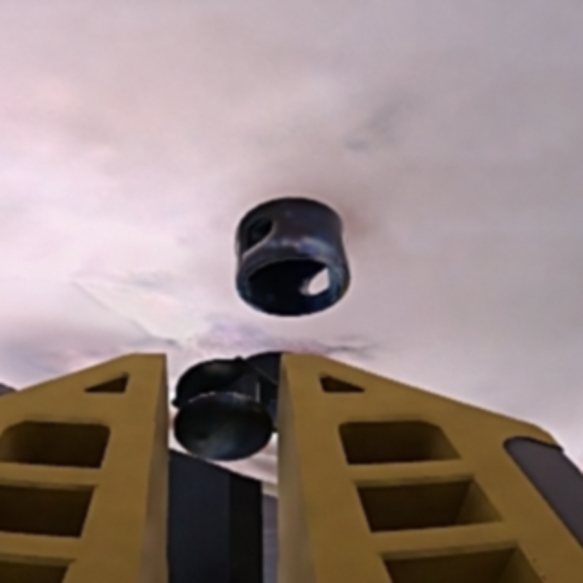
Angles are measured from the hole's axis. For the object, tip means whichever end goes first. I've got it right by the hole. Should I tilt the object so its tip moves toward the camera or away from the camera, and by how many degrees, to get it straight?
Tip toward the camera, 15.7°
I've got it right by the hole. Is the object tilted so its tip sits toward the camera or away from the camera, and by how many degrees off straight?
Tip away from the camera, 15.7°
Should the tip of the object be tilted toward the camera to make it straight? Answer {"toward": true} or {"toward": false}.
{"toward": true}
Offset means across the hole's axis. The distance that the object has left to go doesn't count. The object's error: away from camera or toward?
Away from the camera.
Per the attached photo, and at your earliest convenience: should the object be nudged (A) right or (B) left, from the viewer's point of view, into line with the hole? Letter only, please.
A
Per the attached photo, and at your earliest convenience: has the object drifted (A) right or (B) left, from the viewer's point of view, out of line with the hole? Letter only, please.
B
